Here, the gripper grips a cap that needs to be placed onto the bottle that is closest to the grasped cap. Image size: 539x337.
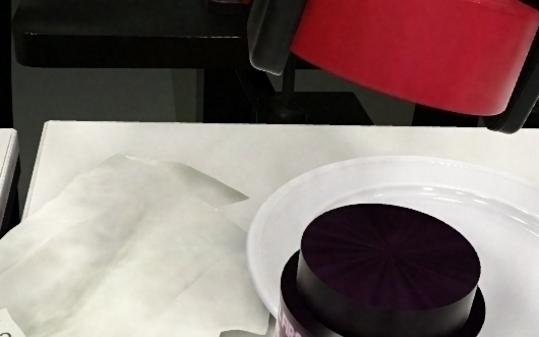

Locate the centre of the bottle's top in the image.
(390, 252)
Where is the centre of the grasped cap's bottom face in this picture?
(391, 70)
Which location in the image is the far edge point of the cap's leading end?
(393, 51)
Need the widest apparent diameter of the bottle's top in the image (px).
183 px
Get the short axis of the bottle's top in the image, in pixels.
104 px
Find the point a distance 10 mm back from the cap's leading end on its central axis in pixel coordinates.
(407, 23)
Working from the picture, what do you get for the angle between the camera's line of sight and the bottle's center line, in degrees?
55°
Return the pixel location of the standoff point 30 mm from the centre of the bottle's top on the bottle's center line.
(414, 136)
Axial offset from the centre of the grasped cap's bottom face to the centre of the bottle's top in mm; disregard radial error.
41 mm
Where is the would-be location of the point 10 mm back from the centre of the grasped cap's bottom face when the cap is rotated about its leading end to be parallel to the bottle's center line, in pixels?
(399, 23)
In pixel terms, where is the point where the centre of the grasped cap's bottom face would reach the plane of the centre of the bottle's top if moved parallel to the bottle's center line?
(362, 232)
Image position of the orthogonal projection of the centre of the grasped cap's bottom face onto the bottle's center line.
(424, 87)
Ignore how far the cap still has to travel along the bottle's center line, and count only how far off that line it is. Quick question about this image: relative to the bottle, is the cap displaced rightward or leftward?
It's displaced leftward.
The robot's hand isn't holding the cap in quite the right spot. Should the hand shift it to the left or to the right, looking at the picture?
It should shift it to the right.
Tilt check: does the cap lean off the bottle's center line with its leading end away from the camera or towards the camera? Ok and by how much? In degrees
towards, 12°
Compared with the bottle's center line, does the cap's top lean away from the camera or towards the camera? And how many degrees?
away, 12°
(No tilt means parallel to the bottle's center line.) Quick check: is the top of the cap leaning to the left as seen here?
No.
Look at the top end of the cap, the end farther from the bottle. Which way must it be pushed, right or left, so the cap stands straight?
Left
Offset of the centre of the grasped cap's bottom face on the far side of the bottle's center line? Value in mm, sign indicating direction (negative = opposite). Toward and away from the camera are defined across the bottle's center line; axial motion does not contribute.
6
